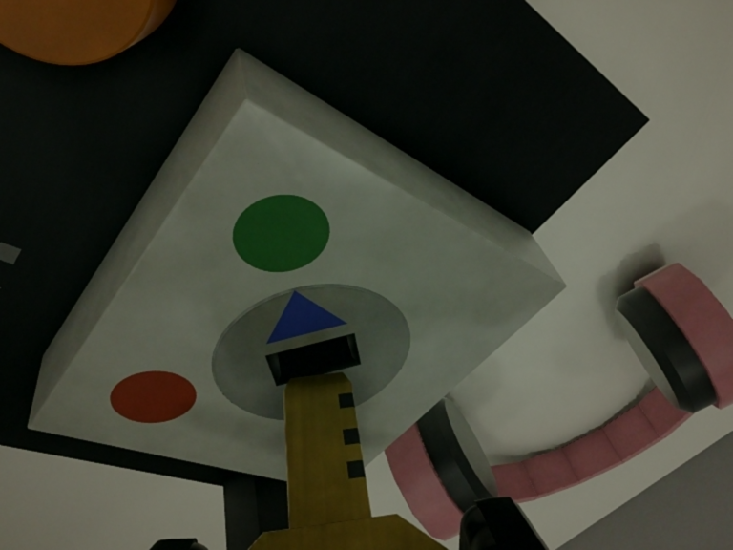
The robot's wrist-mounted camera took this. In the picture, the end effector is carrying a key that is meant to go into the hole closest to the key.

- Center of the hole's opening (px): (314, 360)
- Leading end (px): (316, 378)
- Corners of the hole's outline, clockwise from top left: (270, 357), (350, 336), (356, 362), (279, 382)
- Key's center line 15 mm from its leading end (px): (325, 466)
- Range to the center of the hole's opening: 9.3 cm
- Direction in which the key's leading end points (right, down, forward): [-0.14, -0.65, 0.75]
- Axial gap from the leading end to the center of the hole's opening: 1.4 mm
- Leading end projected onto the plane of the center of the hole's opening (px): (315, 371)

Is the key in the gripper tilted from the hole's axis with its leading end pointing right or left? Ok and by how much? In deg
4.8 deg right

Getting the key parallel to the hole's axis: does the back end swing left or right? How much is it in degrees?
4.8 deg right

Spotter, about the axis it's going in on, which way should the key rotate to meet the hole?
Counterclockwise

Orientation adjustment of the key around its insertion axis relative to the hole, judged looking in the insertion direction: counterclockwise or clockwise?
counterclockwise

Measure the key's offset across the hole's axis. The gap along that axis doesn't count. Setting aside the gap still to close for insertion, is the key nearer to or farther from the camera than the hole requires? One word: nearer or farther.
farther

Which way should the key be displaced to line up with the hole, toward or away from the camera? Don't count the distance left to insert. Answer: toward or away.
toward
